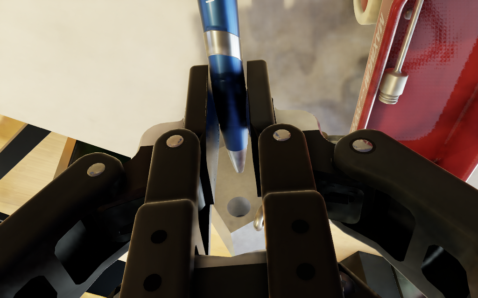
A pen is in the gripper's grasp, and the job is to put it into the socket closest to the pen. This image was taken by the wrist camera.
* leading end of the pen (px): [239, 171]
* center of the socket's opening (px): [238, 206]
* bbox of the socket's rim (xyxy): [227, 196, 250, 217]
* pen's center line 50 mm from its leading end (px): [225, 60]
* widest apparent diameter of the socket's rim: 24 px
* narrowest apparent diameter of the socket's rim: 20 px
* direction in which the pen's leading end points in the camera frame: [0.09, 0.72, 0.69]
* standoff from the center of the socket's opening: 20.1 mm
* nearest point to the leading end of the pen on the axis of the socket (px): [234, 179]
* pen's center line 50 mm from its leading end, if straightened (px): [225, 70]
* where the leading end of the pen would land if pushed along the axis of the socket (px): [243, 199]

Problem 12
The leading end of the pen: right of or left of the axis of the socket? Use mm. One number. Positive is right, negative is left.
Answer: 2.6

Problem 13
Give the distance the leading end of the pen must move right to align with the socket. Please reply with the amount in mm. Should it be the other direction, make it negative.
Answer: -2.6

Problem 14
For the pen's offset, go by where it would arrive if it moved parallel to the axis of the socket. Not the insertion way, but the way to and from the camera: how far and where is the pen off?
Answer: 3.5 mm too far from the camera

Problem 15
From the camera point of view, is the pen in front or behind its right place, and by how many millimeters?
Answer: Behind, 3.5 mm

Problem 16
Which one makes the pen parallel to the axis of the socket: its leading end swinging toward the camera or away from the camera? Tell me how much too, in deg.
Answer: away, 6°
